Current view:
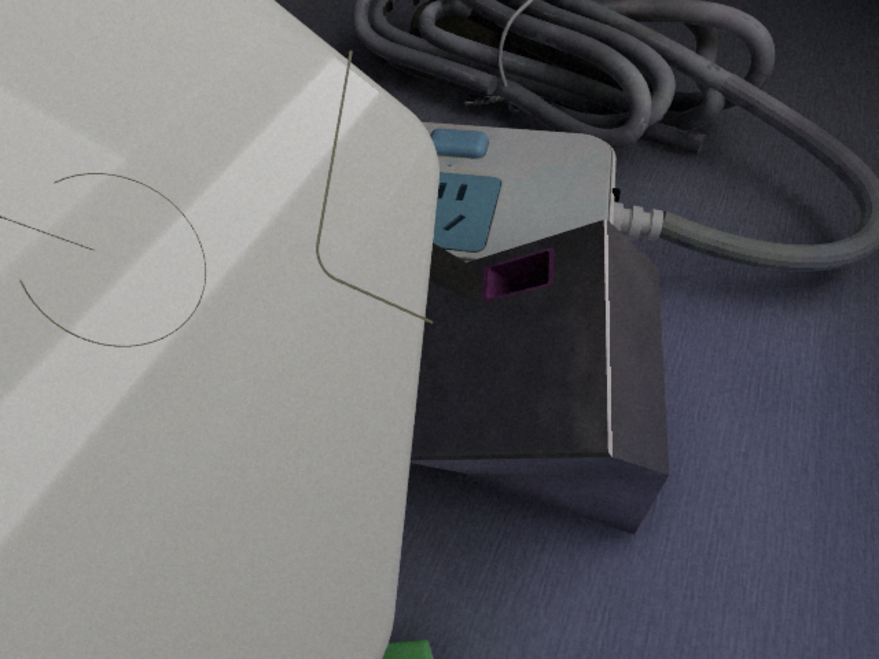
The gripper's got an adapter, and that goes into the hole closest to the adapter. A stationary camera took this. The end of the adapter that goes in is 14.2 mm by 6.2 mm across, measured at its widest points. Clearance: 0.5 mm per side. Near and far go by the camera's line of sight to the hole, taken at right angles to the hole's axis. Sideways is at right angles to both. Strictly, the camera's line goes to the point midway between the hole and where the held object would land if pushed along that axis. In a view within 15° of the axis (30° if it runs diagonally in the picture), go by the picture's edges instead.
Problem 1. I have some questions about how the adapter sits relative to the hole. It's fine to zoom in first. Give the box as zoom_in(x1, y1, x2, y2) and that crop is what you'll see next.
zoom_in(190, 0, 680, 490)
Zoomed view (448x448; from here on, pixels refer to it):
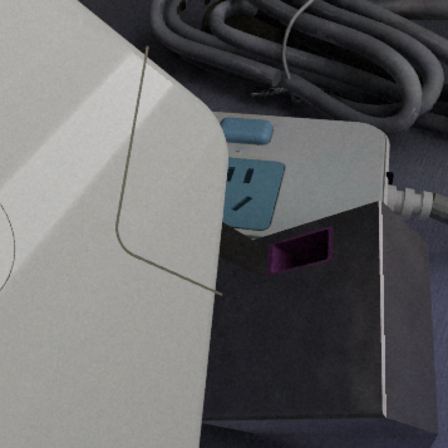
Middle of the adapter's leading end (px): (235, 268)
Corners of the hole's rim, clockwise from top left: (272, 245), (328, 228), (327, 259), (271, 273)
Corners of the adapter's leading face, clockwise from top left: (209, 260), (265, 246), (263, 277), (206, 289)
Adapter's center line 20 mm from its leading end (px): (155, 228)
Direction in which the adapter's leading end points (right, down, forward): [0.66, 0.29, 0.70]
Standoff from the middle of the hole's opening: 20.1 mm
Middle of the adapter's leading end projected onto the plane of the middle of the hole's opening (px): (295, 300)

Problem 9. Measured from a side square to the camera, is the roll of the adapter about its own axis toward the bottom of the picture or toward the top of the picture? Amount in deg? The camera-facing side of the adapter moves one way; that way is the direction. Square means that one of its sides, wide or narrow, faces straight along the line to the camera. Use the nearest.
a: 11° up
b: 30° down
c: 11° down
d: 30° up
d

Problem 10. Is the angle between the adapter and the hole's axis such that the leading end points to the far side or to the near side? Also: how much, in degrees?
Far side, 1°

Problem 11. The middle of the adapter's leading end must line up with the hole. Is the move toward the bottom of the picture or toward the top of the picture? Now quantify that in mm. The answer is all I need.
Up, 9.6 mm

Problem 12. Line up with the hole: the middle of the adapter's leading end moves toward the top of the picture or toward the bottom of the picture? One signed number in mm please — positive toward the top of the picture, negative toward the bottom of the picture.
9.6

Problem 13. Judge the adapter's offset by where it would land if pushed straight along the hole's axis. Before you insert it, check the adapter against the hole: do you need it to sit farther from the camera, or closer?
Farther
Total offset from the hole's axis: 11.5 mm
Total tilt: 1°
